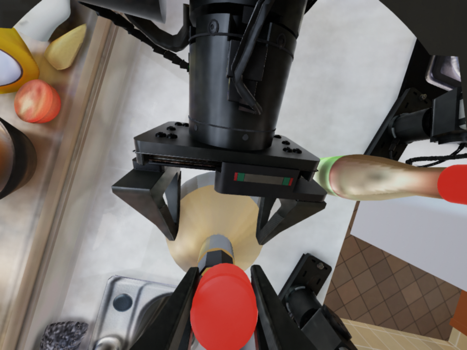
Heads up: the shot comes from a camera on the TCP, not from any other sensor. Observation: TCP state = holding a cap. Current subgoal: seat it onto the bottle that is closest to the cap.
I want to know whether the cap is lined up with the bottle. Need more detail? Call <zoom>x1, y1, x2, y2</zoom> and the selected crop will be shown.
<zoom>170, 230, 290, 350</zoom>
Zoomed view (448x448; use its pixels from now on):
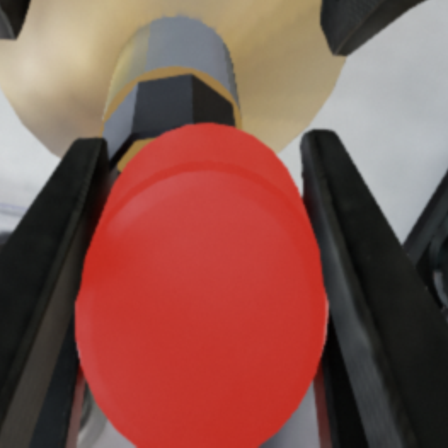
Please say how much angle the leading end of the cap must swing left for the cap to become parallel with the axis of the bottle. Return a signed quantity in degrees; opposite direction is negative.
+3
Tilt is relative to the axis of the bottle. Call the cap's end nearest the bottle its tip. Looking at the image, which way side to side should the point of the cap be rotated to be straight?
Left
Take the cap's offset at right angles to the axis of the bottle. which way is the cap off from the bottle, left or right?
right
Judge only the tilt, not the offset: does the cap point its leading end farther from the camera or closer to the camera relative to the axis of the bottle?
Farther
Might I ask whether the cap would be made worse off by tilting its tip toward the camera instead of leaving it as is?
No
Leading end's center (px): (204, 232)
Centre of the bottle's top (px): (170, 200)
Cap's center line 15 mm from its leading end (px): (203, 289)
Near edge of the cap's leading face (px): (203, 120)
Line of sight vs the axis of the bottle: 37°
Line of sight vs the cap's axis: 23°
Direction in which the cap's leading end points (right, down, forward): [-0.04, 0.24, 0.97]
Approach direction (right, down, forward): [-0.10, -0.04, 0.99]
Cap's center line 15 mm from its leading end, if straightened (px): (208, 323)
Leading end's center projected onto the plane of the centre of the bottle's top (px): (202, 200)
